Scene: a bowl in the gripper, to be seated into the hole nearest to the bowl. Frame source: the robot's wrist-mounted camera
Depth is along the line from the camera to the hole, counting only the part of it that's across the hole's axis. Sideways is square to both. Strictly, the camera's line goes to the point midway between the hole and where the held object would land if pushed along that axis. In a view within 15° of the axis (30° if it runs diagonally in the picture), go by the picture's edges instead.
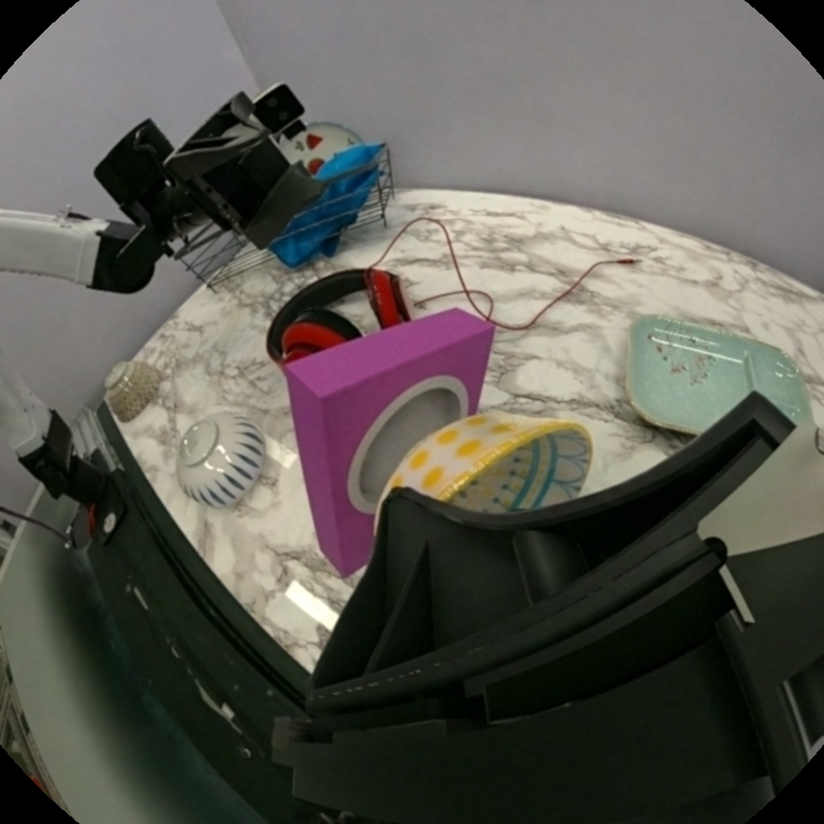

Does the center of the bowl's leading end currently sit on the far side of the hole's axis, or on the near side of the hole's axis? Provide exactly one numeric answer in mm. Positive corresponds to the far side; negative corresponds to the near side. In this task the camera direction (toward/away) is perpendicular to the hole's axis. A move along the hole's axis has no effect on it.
-0.4
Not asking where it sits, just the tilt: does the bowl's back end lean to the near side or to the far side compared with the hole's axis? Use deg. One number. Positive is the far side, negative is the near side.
-11.0
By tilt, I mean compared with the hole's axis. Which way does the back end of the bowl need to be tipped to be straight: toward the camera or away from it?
The back end needs to be tipped away from the camera.
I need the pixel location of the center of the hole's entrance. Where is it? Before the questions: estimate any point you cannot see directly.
(414, 449)
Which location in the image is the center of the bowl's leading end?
(436, 468)
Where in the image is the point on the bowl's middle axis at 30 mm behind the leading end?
(470, 505)
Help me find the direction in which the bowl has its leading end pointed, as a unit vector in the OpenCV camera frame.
[-0.51, -0.52, 0.69]
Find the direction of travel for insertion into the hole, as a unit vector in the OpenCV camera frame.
[-0.68, -0.50, 0.54]
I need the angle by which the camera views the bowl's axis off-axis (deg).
55.3 degrees
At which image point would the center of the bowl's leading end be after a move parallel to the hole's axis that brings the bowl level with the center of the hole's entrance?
(413, 450)
